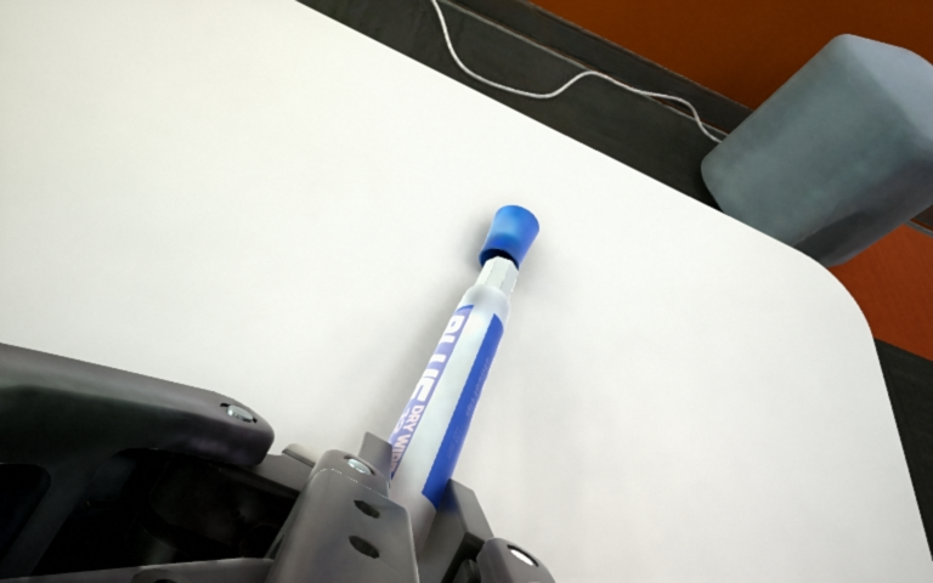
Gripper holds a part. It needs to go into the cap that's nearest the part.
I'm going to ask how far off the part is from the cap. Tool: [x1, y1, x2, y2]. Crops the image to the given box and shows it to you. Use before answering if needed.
[440, 220, 620, 400]
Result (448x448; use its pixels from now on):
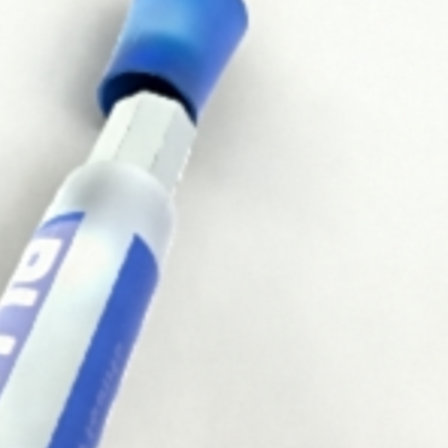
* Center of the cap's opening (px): (146, 107)
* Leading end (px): (152, 130)
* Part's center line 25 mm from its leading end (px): (105, 237)
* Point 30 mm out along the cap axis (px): (78, 254)
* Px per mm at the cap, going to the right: 6.7
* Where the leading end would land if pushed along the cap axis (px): (171, 87)

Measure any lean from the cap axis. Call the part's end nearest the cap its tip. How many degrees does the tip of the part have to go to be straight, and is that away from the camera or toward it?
11°, toward the camera

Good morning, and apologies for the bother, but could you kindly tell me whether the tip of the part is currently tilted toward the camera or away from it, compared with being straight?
Away

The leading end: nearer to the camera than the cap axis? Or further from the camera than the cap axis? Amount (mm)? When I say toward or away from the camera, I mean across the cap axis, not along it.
6 mm nearer

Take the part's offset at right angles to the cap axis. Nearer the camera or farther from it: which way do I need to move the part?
Farther from it.
